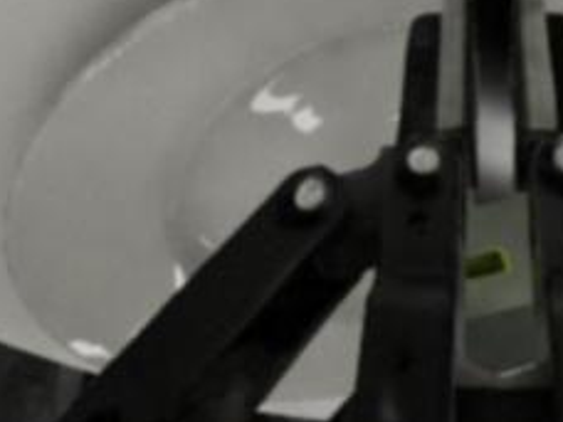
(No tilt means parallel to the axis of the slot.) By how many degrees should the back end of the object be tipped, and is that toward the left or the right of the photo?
7°, toward the right.
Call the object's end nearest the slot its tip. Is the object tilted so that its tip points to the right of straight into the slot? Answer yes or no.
yes
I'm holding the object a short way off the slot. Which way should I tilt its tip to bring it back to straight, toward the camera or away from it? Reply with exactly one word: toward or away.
toward
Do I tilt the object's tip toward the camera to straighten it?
Yes.
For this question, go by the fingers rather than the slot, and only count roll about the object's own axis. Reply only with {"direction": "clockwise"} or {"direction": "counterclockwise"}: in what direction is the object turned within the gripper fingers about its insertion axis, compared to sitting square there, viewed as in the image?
{"direction": "counterclockwise"}
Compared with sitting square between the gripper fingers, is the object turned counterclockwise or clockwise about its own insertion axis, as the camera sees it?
Counterclockwise
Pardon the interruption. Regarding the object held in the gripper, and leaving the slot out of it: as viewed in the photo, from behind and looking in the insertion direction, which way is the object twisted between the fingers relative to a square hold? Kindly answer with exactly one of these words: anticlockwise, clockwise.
anticlockwise
